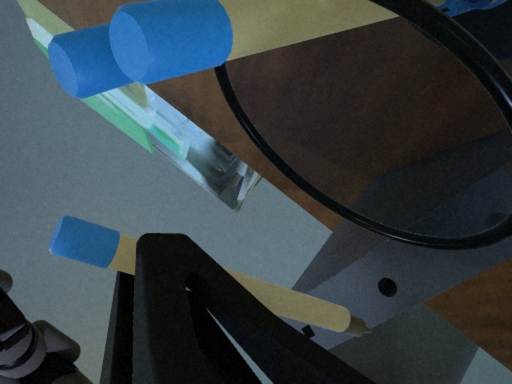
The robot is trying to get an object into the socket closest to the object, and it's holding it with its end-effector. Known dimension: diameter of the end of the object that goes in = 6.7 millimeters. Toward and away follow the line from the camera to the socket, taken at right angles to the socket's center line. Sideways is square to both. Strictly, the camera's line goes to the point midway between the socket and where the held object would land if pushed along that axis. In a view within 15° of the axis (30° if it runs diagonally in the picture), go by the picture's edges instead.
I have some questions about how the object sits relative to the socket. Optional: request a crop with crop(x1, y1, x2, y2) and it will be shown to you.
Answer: crop(300, 204, 480, 384)
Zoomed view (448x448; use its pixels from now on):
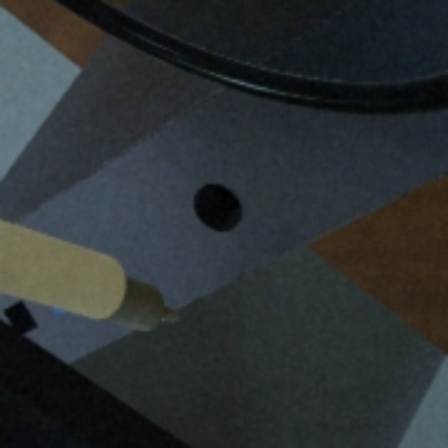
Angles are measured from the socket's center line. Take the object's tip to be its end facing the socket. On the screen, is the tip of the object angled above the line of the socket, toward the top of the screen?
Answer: No
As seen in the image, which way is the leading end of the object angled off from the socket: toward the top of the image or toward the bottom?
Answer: bottom
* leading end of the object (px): [176, 316]
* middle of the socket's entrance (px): [217, 207]
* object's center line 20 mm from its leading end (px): [85, 289]
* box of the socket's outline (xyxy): [193, 183, 242, 231]
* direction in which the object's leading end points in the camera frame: [0.78, 0.36, 0.50]
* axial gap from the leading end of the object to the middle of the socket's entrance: 28.1 mm
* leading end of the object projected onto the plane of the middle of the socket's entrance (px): [241, 248]
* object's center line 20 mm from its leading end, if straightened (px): [117, 378]
